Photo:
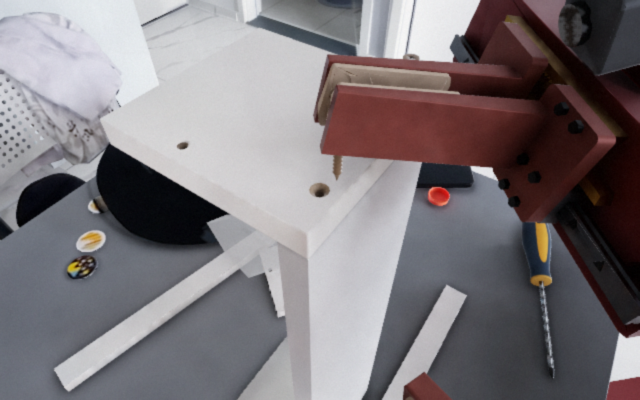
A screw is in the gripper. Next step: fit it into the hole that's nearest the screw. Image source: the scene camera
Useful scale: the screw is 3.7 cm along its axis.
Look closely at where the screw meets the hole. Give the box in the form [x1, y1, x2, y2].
[290, 110, 390, 210]
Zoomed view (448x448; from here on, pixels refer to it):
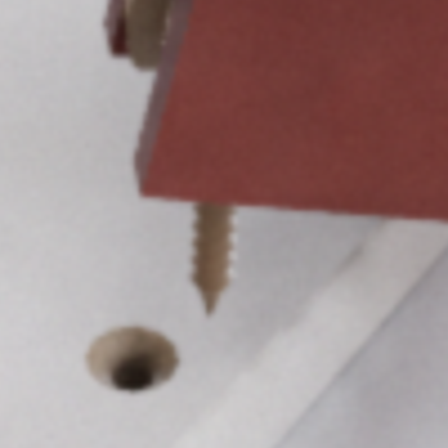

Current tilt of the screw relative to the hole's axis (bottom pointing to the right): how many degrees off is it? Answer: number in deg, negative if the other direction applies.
0

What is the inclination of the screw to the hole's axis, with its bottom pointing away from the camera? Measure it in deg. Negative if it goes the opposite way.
0
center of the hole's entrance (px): (132, 358)
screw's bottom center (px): (209, 318)
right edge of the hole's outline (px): (172, 360)
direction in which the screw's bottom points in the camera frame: [-0.01, 0.68, 0.73]
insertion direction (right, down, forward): [-0.01, 0.68, 0.73]
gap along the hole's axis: 5 mm
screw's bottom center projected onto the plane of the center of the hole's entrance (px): (207, 357)
